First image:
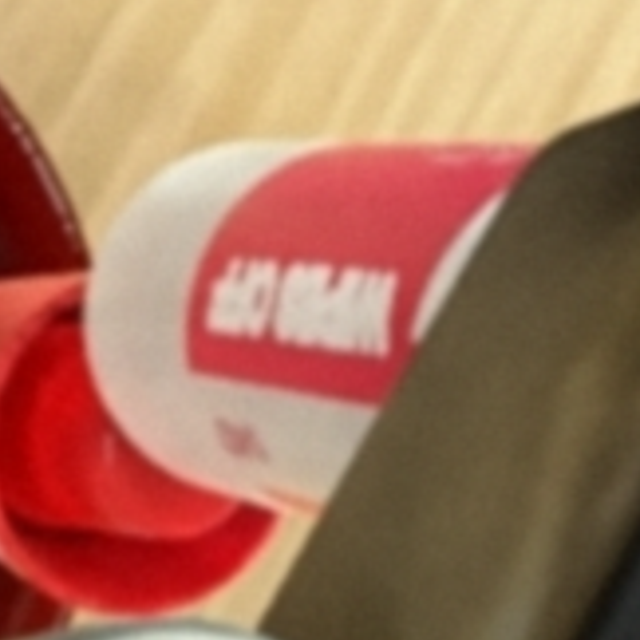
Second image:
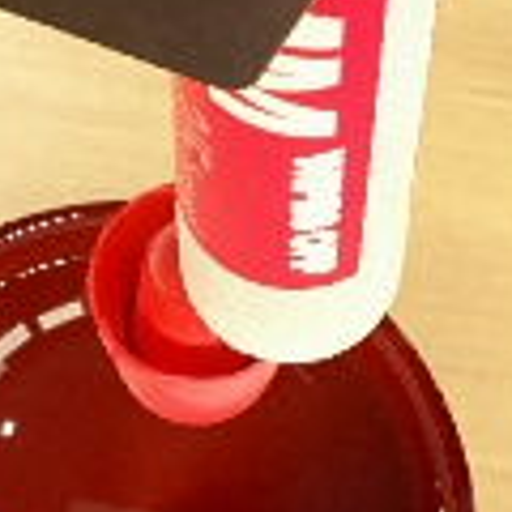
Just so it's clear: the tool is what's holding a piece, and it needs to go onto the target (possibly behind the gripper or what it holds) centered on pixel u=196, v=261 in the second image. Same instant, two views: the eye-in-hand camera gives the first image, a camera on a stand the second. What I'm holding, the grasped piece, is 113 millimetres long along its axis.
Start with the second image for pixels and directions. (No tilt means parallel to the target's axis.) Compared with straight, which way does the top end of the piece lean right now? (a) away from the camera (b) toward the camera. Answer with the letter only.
a
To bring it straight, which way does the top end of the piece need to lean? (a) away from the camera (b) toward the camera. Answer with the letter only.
b
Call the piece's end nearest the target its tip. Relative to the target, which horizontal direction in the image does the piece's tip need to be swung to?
Left
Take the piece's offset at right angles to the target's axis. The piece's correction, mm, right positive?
-7.7 mm
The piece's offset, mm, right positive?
7.7 mm
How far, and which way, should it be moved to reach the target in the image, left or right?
7.7 mm left
